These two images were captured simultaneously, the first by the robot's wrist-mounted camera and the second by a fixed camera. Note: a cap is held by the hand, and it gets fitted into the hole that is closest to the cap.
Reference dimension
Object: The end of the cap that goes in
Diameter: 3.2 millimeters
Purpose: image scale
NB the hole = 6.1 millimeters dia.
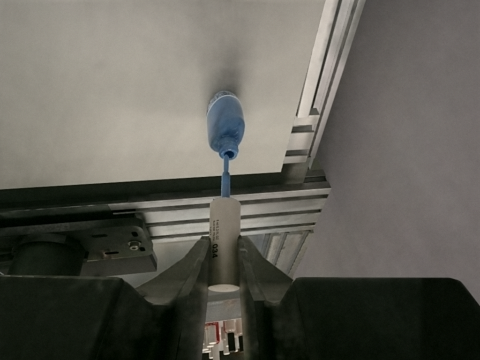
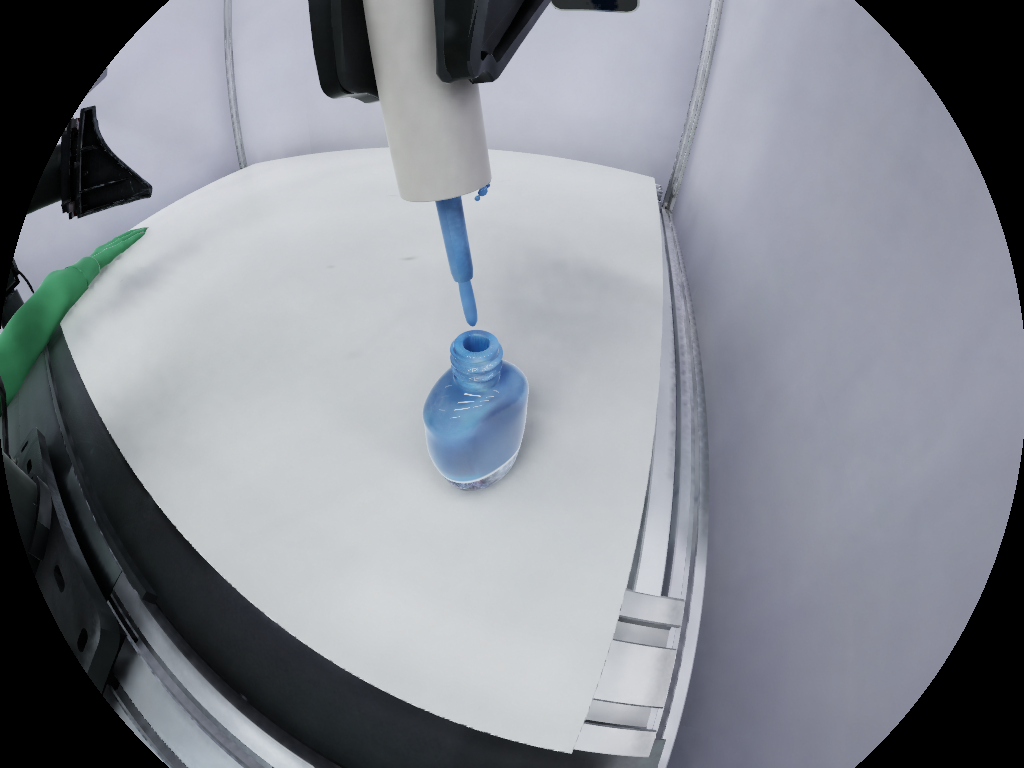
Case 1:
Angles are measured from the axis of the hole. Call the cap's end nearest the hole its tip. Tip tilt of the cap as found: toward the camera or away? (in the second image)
As found, the tip is tilted 4° away from the camera.
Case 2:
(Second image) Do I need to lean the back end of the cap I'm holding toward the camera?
No.
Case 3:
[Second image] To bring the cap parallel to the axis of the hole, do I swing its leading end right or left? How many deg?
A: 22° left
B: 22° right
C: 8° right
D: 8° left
D
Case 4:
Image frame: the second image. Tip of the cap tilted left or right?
Right
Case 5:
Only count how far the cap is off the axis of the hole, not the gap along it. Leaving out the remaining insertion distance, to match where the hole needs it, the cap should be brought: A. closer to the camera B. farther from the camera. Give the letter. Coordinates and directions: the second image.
A
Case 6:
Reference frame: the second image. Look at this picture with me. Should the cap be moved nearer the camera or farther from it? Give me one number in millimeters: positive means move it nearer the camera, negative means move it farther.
+3.2 mm
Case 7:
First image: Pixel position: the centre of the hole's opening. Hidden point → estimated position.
(229, 154)
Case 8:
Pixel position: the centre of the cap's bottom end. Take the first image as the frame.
(226, 155)
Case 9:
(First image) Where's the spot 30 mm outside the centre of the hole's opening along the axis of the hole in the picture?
(234, 192)
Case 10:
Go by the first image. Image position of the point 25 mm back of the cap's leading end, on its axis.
(225, 190)
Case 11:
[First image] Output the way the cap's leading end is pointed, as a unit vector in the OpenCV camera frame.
[-0.01, -0.83, 0.55]
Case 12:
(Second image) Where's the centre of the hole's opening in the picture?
(476, 342)
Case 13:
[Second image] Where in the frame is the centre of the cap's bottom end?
(472, 324)
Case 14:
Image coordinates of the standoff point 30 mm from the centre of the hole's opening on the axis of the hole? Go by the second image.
(476, 219)
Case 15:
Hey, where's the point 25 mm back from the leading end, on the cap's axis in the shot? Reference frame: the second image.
(453, 229)
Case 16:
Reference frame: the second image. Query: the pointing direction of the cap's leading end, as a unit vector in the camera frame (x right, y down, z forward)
[0.08, 0.63, 0.78]
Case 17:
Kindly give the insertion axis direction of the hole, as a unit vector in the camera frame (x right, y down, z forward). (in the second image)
[-0.06, 0.69, 0.72]
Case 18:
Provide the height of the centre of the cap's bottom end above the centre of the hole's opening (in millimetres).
2.9
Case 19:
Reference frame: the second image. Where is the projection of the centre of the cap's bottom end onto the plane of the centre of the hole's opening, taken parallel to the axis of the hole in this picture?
(473, 334)
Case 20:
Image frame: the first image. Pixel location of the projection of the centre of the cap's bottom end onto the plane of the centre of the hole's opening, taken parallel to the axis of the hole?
(225, 151)
